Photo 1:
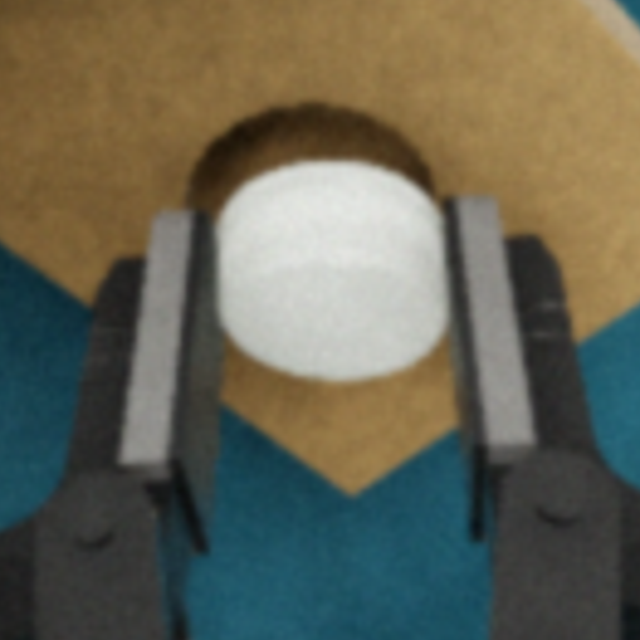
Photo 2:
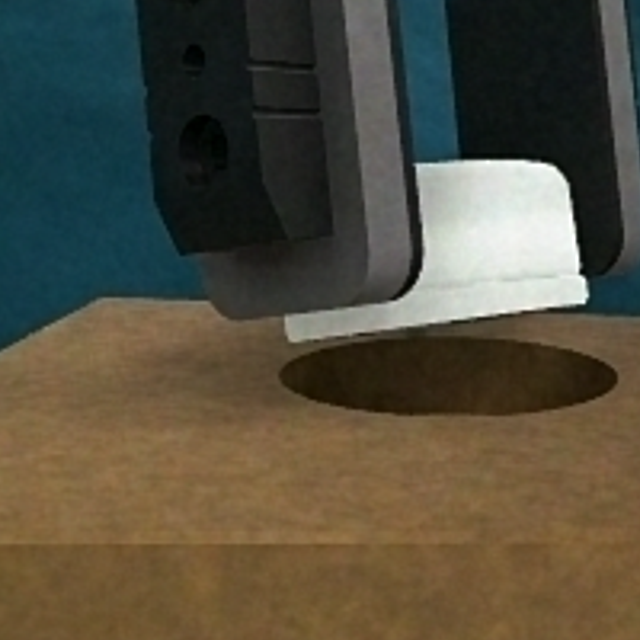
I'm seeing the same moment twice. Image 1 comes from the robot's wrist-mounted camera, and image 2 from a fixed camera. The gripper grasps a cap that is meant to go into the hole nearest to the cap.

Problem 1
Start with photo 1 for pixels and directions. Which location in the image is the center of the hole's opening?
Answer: (310, 212)

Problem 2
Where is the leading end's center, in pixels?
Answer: (330, 231)

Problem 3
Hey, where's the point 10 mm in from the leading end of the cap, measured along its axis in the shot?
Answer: (331, 291)

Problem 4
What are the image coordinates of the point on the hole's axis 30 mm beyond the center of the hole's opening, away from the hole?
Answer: (312, 359)

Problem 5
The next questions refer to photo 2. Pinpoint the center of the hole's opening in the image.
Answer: (454, 371)

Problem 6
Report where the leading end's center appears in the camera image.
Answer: (444, 327)

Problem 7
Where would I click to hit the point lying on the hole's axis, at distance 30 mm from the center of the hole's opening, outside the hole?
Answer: (471, 99)

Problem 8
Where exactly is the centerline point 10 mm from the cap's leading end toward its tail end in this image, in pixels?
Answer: (433, 235)

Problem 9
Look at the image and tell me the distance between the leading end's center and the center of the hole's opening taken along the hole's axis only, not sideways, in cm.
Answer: 0.54

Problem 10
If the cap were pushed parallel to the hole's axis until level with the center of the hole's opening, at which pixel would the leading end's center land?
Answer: (441, 377)

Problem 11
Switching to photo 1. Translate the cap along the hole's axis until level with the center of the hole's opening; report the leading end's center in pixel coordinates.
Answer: (329, 208)

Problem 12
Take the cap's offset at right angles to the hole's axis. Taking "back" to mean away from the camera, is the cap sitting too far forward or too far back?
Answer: too far forward

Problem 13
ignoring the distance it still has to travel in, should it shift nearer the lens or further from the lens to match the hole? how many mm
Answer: further from the lens, 0.7 mm

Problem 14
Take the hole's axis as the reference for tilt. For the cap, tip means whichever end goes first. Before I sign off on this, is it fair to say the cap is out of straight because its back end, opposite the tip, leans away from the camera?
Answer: Yes

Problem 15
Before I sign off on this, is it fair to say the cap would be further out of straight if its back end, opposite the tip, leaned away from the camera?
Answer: Yes

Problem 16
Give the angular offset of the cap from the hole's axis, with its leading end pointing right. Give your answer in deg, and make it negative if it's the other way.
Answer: +1

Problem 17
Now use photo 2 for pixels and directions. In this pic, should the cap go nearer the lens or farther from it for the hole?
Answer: Farther

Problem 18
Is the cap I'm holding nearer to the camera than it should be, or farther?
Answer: It's nearer than it should be.
